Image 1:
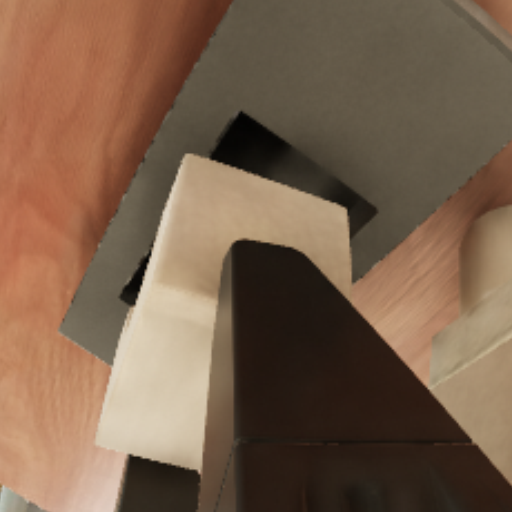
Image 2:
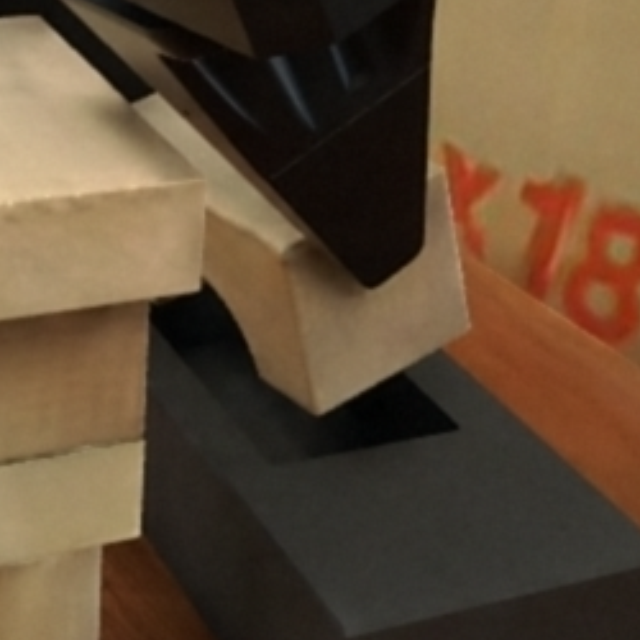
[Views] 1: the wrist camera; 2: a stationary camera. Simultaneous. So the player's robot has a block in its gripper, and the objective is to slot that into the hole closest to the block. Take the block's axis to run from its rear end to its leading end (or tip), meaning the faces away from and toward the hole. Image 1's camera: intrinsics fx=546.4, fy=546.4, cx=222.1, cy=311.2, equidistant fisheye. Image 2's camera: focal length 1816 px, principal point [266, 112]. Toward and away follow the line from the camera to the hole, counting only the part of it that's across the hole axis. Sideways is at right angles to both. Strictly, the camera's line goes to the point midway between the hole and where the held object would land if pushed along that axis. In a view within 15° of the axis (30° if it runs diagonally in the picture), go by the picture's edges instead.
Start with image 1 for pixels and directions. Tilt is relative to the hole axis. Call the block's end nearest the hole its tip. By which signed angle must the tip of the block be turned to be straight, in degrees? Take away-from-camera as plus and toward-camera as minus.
+4°
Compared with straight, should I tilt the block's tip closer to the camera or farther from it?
Farther from the camera.
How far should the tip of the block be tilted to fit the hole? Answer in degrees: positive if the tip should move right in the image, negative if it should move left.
+15°
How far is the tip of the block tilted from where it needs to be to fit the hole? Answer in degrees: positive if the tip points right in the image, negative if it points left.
-15°
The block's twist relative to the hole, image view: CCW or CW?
CCW
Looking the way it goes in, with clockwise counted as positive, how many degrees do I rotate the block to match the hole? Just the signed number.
+9
